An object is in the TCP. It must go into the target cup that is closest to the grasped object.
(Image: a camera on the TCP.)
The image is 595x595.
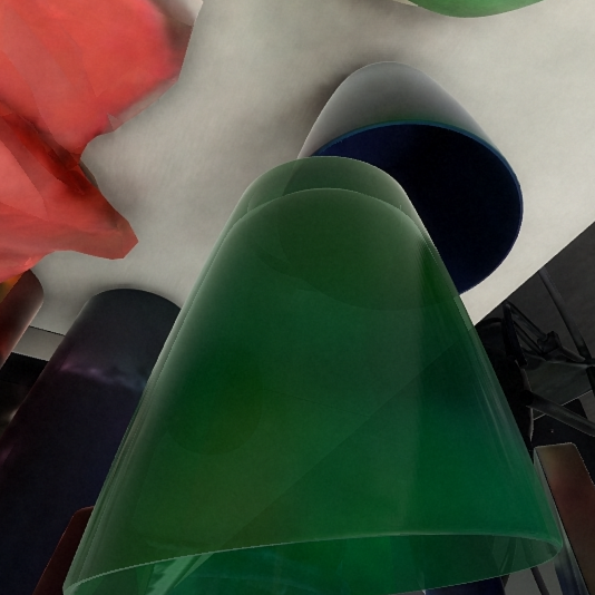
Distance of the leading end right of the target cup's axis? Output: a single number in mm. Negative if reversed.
-22.9
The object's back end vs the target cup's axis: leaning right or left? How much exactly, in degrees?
3° right
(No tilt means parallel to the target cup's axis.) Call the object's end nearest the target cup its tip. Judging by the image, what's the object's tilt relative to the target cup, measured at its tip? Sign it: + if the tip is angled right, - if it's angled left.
-3°
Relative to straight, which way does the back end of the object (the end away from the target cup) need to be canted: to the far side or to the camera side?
Camera side
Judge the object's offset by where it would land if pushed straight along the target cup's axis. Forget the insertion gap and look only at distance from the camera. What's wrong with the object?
Too close to the camera.
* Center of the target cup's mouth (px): [400, 229]
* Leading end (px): [325, 221]
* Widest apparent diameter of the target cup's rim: 236 px
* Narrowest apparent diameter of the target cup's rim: 179 px
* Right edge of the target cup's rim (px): [518, 225]
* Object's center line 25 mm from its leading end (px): [327, 293]
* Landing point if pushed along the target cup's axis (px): [326, 205]
